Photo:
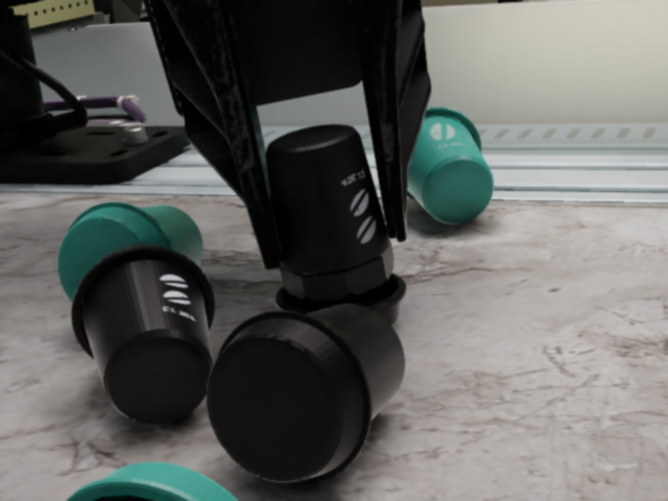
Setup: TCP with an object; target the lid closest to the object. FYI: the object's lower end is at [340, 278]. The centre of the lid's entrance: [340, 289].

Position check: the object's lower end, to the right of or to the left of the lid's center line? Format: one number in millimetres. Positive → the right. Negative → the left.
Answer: 0

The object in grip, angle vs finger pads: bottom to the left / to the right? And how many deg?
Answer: right, 1°

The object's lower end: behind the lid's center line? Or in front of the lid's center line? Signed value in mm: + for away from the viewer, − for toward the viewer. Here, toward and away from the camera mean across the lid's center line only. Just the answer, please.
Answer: 0

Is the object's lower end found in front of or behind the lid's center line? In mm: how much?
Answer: 0 mm

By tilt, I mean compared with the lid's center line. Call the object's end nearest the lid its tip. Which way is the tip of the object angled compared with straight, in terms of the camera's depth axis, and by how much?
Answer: Away from the camera, 2°

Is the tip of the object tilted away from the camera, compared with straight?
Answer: Yes

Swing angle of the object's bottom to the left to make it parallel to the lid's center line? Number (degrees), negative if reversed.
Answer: 5

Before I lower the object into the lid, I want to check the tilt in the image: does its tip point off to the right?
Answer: Yes

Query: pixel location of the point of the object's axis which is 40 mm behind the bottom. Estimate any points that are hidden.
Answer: [311, 139]

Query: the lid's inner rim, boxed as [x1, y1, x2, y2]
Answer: [282, 269, 398, 311]

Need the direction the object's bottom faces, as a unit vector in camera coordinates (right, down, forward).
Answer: [0.19, 0.92, 0.34]

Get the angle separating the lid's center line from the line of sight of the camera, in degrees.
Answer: 70°

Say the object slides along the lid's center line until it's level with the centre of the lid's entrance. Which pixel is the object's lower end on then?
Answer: [341, 289]
